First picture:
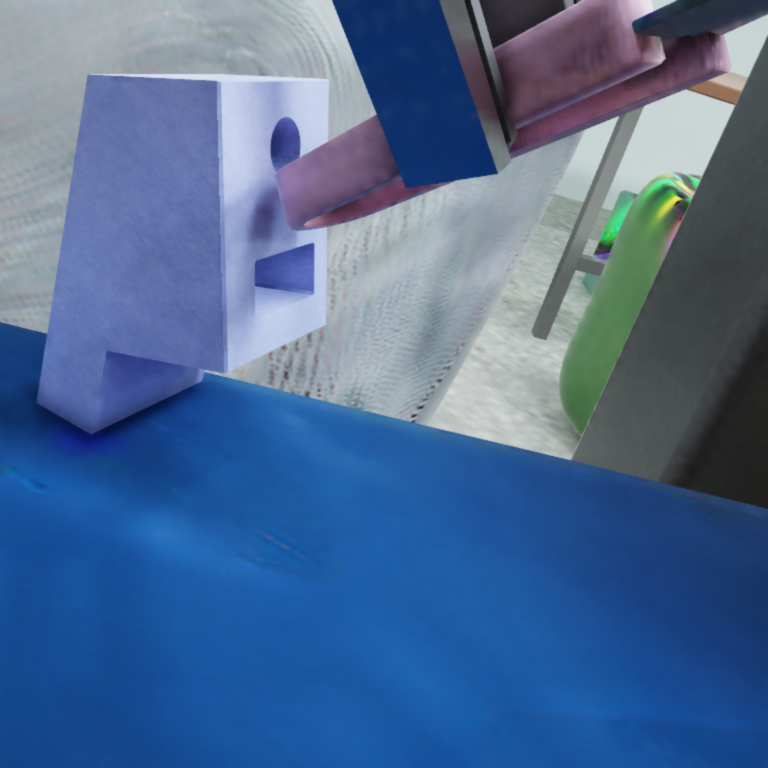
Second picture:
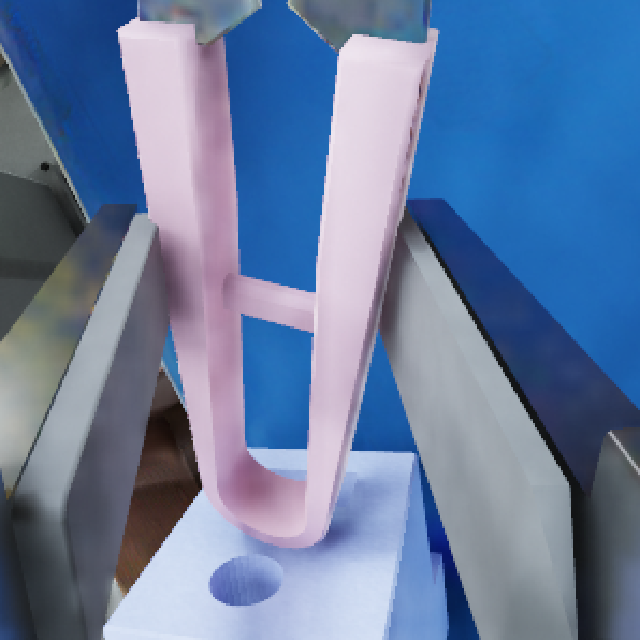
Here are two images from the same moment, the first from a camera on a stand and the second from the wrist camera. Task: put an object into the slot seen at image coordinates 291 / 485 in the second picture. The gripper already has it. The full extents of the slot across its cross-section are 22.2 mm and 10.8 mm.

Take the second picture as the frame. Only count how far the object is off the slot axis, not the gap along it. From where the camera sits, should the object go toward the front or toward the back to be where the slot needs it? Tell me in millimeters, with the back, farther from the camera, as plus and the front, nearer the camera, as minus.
+14.2 mm
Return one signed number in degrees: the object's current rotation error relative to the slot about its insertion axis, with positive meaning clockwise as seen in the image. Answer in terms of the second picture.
5
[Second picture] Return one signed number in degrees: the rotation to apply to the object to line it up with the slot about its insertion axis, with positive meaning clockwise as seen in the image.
-5
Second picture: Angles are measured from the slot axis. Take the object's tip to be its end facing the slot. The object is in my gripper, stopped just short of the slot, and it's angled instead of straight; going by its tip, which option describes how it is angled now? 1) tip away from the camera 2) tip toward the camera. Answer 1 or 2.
1
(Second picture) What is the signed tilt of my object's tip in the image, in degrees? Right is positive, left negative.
-6°
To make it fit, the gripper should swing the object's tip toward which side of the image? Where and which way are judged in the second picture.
Right
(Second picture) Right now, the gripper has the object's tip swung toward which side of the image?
Left
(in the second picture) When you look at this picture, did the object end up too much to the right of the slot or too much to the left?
left
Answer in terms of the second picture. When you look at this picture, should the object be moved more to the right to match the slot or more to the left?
right
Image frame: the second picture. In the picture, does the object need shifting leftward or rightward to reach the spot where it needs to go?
It needs shifting rightward.
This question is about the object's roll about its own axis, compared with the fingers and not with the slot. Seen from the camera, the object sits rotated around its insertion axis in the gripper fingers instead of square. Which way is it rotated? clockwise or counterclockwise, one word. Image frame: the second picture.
clockwise
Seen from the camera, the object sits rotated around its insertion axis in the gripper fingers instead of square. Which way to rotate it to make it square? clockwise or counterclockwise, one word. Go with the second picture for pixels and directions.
counterclockwise
